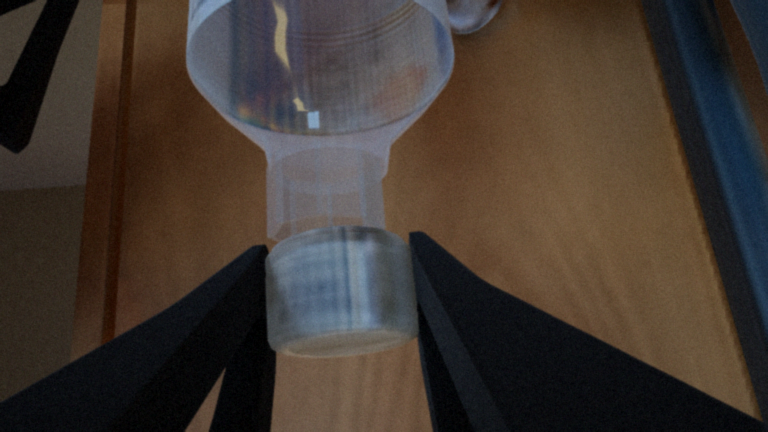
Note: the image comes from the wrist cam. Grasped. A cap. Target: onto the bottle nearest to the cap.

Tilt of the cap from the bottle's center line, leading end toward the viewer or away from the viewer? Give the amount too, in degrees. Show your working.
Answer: If it were straight, the cap would be seen about 74° from end-on
It's seen about 70° from end-on
Its rear end leans 74 - 70 = 4° toward the viewer, so its leading end points away from the viewer
Final answer: Away, 4°

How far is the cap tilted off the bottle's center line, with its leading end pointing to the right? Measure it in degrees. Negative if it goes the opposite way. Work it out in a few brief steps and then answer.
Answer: Leading end at (338, 249)
10 mm back along its center line: (342, 297)
If it were straight, that would be at (341, 298)
The difference has a component of 0.6 px to the right
At about 5.11 px/mm, that's 0.6 / 5.11 = 0.1 mm
Its rear end leans asin(0.1 / 10) = 1° that way, so its leading end points to the left
Final answer: -1

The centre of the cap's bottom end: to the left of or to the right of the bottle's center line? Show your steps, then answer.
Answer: Leading end at (338, 249), bottle at (326, 232)
Gap along the axis ≈ 3.6 mm
Pushed straight on, it lands at (338, 232)
Its miss has a component of 11.7 px to the right
Scale that way ≈ 4.91 px/mm
Offset = 11.7 / 4.91 = 2.4 mm
Final answer: Right

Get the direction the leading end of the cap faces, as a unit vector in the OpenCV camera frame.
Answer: [-0.09, -0.92, 0.39]

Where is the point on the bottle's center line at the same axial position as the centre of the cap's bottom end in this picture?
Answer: (327, 249)
